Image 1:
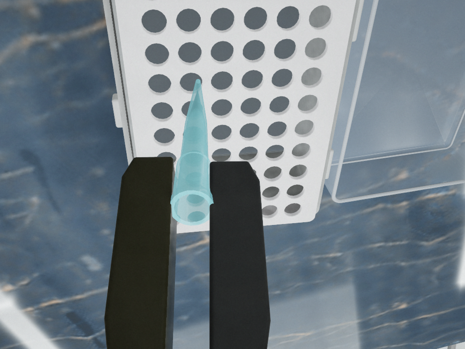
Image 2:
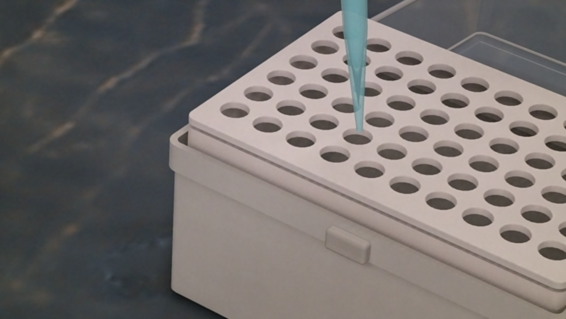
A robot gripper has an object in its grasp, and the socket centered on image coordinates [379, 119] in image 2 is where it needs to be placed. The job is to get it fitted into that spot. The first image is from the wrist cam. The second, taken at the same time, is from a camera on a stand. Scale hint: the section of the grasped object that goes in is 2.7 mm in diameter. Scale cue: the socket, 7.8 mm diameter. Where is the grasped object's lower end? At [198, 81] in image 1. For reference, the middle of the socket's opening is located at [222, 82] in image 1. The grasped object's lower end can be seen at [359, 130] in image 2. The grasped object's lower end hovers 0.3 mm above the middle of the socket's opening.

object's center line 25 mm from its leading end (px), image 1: [196, 113]
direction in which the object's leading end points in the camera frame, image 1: [-0.05, -0.55, 0.83]
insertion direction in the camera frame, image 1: [-0.14, -0.62, 0.77]
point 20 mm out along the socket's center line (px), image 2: [386, 53]
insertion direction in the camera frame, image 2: [-0.06, 0.83, 0.56]
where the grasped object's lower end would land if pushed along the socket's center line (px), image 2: [359, 131]
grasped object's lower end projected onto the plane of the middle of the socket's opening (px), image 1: [198, 80]
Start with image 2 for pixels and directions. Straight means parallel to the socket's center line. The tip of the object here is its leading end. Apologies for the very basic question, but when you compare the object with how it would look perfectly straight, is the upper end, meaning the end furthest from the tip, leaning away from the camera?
No
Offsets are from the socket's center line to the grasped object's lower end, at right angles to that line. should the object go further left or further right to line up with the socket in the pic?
further right
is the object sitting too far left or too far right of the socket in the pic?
too far left
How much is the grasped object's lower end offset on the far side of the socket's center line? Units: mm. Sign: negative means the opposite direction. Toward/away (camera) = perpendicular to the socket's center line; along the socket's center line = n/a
-7
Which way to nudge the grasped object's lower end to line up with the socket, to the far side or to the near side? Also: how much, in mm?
7 mm to the far side
